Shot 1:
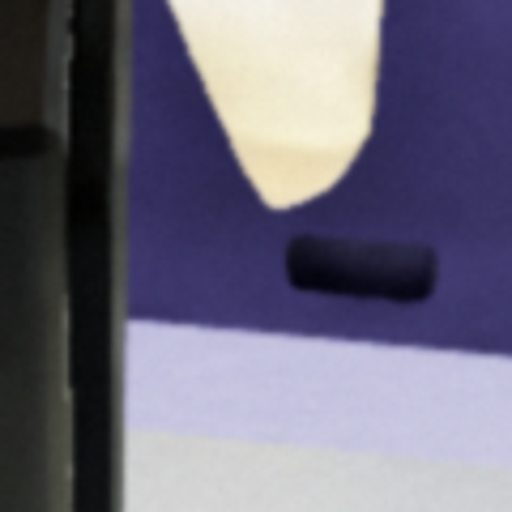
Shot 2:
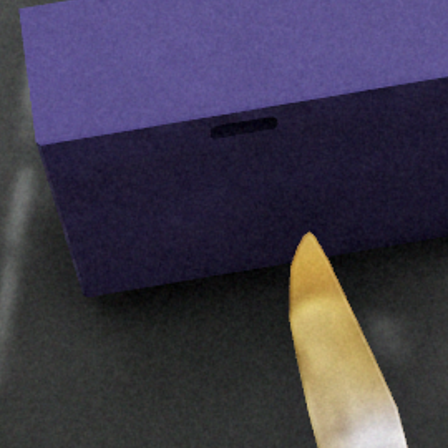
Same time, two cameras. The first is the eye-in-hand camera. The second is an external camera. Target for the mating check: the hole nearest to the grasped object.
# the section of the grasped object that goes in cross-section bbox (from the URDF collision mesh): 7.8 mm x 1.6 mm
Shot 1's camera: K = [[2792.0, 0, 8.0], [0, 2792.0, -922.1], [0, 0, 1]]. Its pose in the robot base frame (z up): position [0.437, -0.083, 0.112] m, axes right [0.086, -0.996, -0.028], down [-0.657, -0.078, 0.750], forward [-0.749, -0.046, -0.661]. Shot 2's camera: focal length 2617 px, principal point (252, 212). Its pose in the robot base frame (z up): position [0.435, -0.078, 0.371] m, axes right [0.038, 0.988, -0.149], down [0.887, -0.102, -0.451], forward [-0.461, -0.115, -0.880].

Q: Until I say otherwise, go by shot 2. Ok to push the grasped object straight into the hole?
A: No. Turn the grasped object 3 deg counterclockwise, as seen from its rear end. Move the grasped object 6 mm left and 3 mm farther from the camera. Then guide it straight in.

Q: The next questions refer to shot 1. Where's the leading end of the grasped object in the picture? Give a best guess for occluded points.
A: (281, 204)

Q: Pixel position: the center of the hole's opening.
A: (362, 269)

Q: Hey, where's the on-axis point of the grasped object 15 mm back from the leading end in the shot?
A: (289, 101)

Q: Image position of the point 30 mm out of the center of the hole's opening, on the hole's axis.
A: (398, 88)

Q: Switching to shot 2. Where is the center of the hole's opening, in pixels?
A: (243, 127)

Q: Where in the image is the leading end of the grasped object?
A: (306, 231)

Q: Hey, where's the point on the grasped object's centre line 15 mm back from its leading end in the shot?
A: (325, 329)

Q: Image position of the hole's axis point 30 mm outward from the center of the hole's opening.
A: (275, 314)

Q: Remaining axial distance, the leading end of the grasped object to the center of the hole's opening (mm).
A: 20 mm

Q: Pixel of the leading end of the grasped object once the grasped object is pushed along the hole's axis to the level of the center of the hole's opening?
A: (283, 108)

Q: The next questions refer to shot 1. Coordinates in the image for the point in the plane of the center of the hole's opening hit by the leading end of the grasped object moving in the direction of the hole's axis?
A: (266, 315)
